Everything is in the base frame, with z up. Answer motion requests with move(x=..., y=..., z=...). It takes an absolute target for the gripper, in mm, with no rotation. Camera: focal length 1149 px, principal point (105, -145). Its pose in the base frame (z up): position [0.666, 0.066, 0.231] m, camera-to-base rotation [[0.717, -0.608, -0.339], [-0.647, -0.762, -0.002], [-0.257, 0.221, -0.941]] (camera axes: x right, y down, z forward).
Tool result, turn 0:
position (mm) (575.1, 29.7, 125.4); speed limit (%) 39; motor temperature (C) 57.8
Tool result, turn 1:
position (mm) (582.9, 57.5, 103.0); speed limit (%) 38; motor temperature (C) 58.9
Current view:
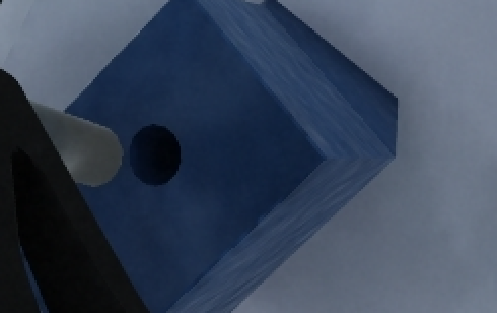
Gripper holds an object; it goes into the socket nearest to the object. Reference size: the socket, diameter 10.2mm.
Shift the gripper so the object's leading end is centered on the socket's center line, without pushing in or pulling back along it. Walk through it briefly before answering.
Now at (582.9, 57.5, 103.0)
Move by (-1.1, 0.9, -0.4)
x: 582.9 - 1.1 = 581.8
y: 57.5 + 0.9 = 58.4
z: 103.0 - 0.4 = 102.6
Answer: move(x=581.8, y=58.4, z=102.6)
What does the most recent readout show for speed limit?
38%
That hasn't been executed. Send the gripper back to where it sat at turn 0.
move(x=575.1, y=29.7, z=125.4)
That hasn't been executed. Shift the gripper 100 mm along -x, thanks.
move(x=482.9, y=57.5, z=103.0)
